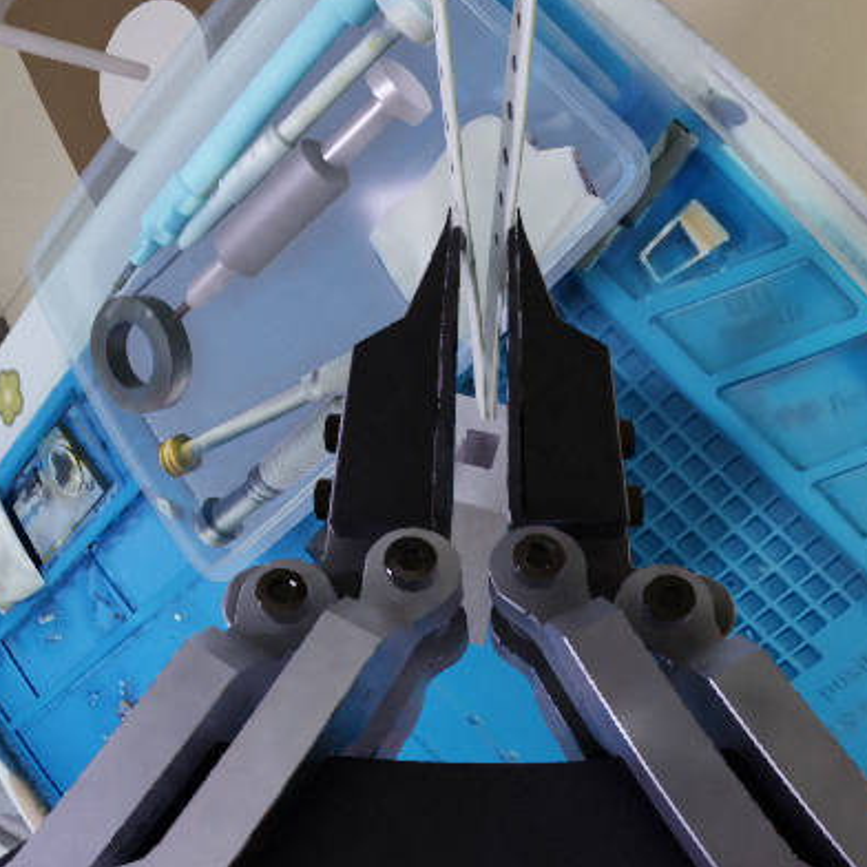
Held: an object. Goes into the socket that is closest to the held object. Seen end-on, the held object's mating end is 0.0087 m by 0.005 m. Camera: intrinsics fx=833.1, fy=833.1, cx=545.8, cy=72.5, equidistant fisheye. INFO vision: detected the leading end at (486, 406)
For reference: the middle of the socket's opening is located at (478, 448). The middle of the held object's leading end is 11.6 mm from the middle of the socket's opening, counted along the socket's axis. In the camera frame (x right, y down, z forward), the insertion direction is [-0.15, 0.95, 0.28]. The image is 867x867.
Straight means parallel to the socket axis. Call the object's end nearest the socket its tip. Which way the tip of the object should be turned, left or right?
It should be turned to the left.
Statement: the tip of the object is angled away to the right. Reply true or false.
true
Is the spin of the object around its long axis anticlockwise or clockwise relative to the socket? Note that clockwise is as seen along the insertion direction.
Anticlockwise
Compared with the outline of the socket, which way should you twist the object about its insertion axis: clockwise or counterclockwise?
Twist it clockwise.
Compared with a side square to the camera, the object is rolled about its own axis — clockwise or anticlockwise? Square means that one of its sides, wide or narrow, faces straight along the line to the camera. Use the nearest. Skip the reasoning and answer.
Anticlockwise
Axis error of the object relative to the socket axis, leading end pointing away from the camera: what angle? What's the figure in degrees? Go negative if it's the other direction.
10
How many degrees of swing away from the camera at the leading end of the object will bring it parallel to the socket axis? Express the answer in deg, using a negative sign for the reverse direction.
-10
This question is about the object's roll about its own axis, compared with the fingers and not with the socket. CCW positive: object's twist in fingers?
+12°
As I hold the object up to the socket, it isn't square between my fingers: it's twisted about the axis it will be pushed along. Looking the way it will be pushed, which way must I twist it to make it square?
Clockwise
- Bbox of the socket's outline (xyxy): [454, 427, 501, 469]
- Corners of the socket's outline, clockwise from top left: (467, 427), (501, 435), (490, 469), (454, 461)
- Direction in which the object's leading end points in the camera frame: [-0.04, 0.90, 0.44]
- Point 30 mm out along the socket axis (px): (495, 331)
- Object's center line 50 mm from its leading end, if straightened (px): (520, 178)
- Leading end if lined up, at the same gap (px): (484, 406)
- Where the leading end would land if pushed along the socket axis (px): (479, 448)
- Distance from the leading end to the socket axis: 0.3 mm
